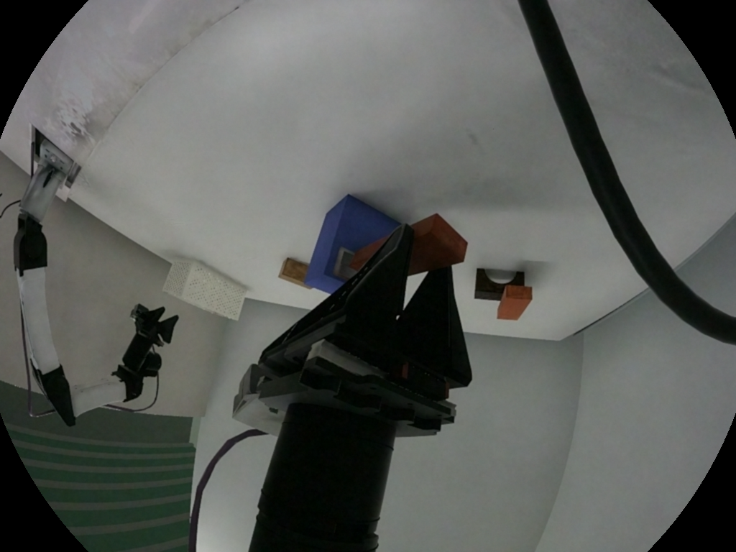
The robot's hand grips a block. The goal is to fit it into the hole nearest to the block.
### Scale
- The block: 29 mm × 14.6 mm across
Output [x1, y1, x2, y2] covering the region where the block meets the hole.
[290, 170, 450, 330]
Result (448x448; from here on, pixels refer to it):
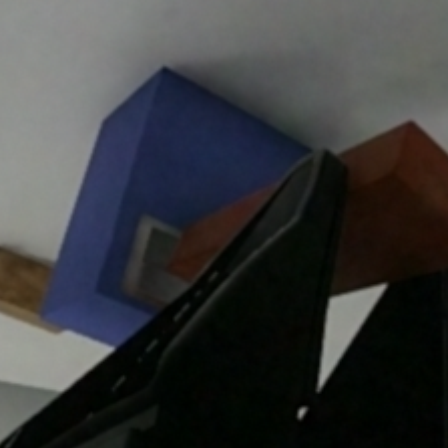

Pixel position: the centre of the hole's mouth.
(193, 279)

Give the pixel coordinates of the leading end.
(213, 274)

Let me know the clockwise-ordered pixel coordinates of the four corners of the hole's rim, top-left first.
(151, 225), (248, 270), (234, 331), (134, 289)

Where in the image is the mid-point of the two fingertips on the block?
(341, 233)

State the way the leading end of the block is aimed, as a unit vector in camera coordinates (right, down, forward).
[-0.54, 0.17, 0.83]

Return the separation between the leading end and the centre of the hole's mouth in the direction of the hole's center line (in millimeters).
5

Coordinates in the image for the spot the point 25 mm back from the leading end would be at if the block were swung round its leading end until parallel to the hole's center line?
(264, 255)

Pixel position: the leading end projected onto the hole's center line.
(202, 275)

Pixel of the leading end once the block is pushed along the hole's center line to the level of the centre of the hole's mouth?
(205, 277)

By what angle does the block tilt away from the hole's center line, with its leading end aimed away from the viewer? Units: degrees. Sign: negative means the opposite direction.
0

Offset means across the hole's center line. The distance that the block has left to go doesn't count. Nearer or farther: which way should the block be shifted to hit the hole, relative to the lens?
Nearer

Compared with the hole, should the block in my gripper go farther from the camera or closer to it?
It should go closer to the camera.

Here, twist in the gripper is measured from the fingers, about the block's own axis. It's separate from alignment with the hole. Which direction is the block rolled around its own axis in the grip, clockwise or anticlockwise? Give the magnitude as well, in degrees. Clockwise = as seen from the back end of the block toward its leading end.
2° anticlockwise

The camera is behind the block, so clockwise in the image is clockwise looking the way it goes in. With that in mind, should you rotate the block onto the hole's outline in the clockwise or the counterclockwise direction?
Rotate it in the counterclockwise direction.

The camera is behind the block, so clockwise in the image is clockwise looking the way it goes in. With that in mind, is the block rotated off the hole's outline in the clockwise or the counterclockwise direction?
It's rotated off in the clockwise direction.
